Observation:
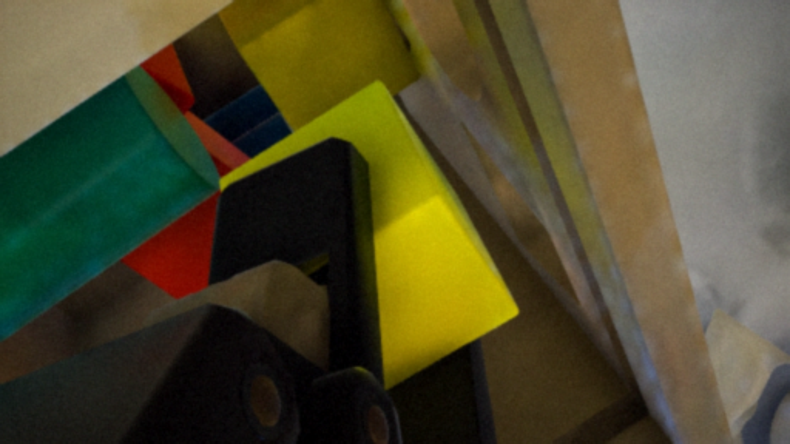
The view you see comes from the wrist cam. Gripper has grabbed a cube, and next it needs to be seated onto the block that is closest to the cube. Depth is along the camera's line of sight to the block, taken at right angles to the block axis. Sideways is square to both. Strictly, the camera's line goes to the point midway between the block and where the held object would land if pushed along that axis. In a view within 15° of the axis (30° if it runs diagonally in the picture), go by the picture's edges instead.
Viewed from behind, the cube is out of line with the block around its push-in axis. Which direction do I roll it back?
Clockwise
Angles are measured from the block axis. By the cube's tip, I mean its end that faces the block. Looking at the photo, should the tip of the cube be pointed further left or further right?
It should be pointed further left.
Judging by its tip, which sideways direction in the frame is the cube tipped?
Right
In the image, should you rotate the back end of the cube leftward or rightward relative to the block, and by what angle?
Rightward, 6.6°
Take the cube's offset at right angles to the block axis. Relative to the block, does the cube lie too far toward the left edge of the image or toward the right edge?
It lies too far toward the left edge.
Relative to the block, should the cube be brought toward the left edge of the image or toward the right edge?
It should be brought toward the right edge.
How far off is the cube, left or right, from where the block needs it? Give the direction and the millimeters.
11 mm left
